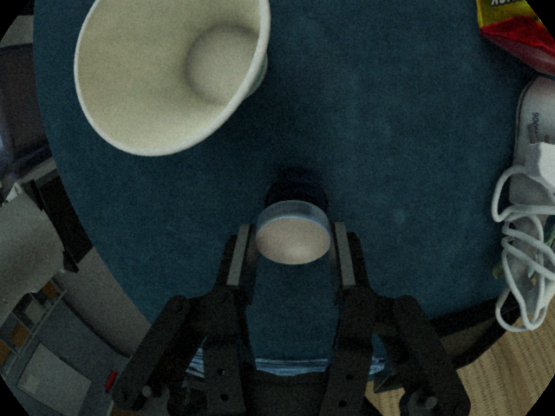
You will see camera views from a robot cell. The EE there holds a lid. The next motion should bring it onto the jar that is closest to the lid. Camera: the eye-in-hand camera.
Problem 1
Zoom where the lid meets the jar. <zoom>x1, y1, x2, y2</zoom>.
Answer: <zoom>230, 140, 360, 270</zoom>
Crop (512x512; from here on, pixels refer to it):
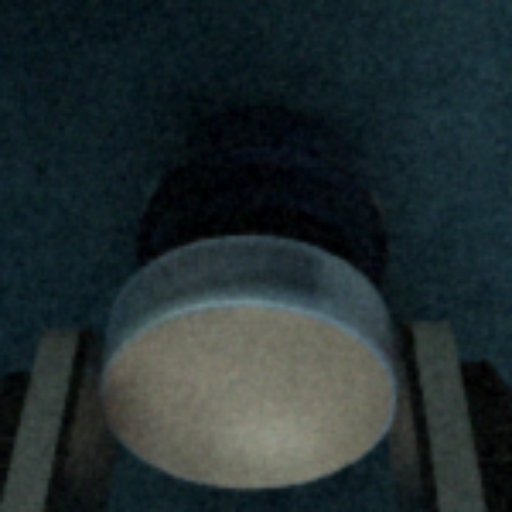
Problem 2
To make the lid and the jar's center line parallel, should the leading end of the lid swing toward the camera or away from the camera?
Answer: away
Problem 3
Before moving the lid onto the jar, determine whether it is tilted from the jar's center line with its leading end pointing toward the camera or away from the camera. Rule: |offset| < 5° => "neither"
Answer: toward
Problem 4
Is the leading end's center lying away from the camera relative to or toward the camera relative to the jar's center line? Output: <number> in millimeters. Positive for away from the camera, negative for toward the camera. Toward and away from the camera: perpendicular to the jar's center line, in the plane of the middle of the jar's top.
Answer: 0.1
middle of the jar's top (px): (261, 298)
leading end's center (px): (249, 342)
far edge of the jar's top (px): (257, 392)
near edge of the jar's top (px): (264, 190)
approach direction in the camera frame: [0.08, -0.50, 0.86]
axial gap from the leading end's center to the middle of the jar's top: 11.4 mm
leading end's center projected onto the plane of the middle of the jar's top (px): (250, 298)
